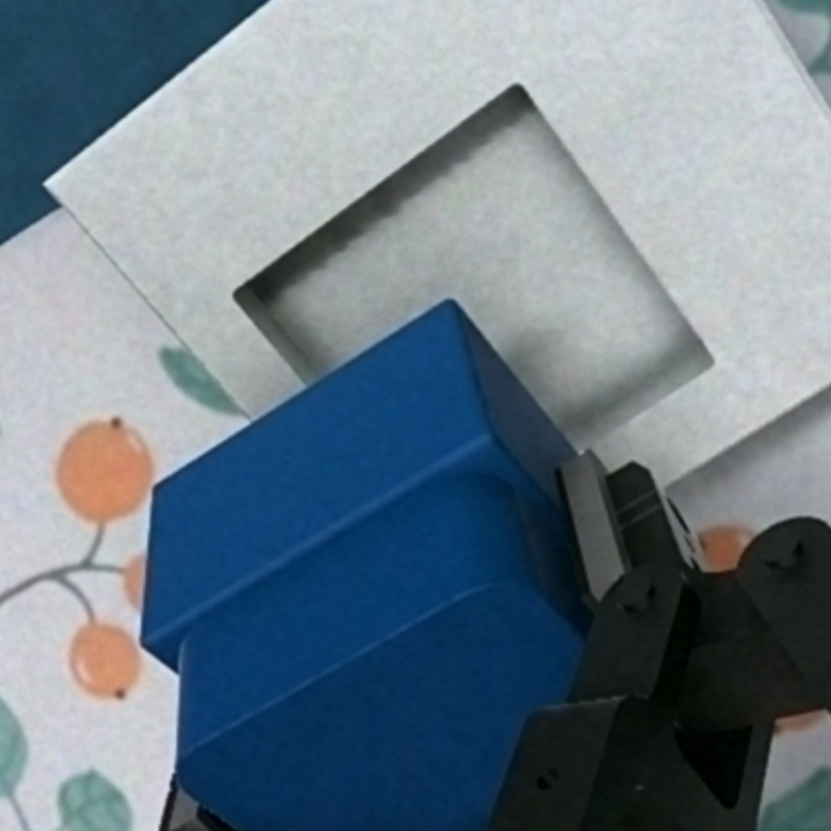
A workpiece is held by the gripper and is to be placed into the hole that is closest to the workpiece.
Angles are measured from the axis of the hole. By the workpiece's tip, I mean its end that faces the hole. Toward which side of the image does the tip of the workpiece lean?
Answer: Left

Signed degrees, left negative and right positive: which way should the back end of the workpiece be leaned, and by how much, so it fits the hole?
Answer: -8°

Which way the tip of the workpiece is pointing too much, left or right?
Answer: It points too much to the left.

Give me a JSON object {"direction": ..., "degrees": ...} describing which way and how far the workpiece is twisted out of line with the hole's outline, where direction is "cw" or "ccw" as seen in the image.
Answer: {"direction": "cw", "degrees": 2}

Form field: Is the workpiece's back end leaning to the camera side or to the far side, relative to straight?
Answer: The back end leans 14° to the far side.

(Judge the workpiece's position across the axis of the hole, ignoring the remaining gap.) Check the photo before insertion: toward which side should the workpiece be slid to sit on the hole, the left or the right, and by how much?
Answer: The right, 13.7 mm

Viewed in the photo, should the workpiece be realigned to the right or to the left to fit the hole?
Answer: Right

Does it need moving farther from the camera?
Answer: No.
